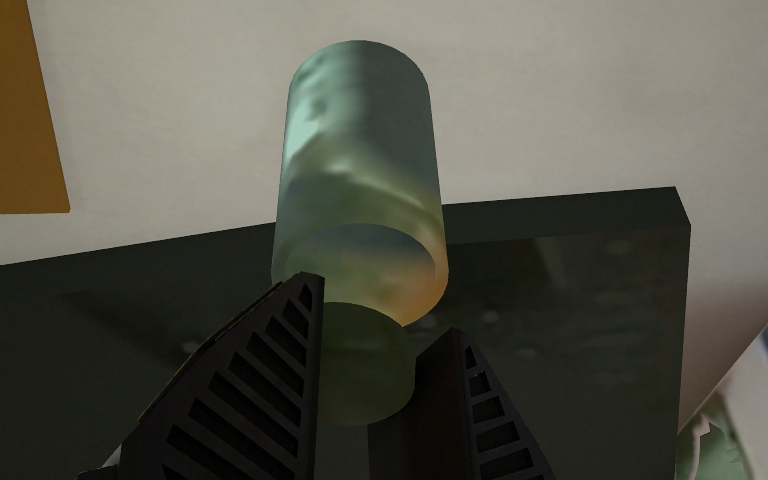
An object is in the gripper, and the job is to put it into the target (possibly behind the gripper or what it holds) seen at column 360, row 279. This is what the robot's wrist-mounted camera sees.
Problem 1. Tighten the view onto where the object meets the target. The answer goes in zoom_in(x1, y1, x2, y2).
zoom_in(100, 40, 530, 470)
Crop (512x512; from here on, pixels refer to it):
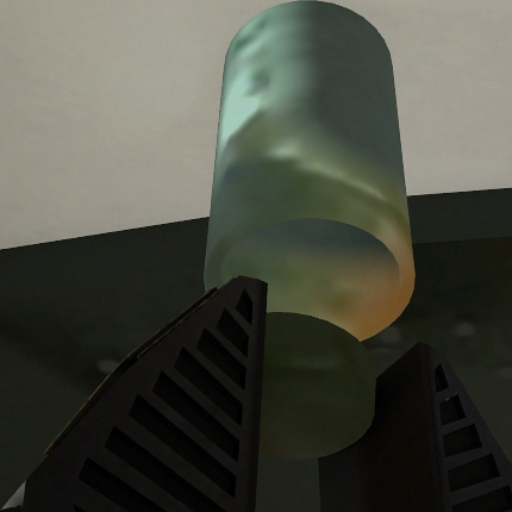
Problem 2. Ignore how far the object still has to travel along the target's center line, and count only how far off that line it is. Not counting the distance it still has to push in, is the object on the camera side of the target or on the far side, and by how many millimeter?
On the camera side, 16 mm.
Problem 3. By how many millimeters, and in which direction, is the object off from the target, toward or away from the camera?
16 mm toward the camera
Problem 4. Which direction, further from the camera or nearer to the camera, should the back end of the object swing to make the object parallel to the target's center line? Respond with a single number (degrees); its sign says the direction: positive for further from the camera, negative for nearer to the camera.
1
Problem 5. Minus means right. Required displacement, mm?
-4 mm
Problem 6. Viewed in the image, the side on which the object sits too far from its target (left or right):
Left
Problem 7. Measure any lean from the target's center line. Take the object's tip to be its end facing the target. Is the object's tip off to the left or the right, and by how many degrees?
The right, 5°
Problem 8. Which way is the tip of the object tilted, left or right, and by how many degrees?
Right, 5 degrees
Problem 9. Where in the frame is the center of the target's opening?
[309, 284]
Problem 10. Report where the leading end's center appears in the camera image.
[287, 370]
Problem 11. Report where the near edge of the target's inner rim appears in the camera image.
[310, 217]
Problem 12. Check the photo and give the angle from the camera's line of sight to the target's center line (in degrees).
47
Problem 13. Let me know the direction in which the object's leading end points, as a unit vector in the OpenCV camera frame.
[0.06, -0.68, 0.73]
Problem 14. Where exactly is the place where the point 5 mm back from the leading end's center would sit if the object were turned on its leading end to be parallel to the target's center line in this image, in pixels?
[287, 398]
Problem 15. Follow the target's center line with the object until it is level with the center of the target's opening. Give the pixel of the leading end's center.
[289, 219]
